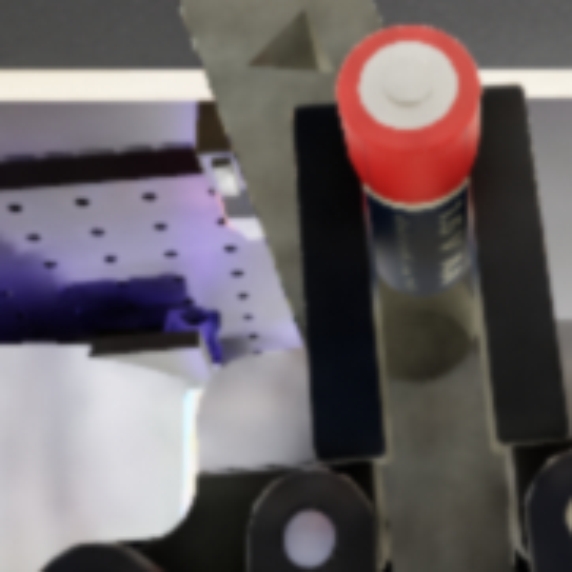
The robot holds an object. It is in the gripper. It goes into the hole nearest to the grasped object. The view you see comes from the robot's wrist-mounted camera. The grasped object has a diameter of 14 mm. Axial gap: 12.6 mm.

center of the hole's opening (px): [414, 319]
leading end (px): [421, 248]
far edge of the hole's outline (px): [408, 261]
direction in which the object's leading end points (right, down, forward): [0.06, 0.48, 0.87]
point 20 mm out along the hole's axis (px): [407, 263]
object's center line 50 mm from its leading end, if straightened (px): [399, 36]
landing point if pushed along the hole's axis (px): [425, 284]
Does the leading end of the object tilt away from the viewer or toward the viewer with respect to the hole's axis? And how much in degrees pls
away, 6 deg
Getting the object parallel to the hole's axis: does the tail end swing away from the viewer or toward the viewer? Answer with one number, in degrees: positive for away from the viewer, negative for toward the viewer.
+6
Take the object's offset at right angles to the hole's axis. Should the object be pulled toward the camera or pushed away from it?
pulled
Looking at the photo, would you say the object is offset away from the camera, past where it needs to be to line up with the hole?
Yes
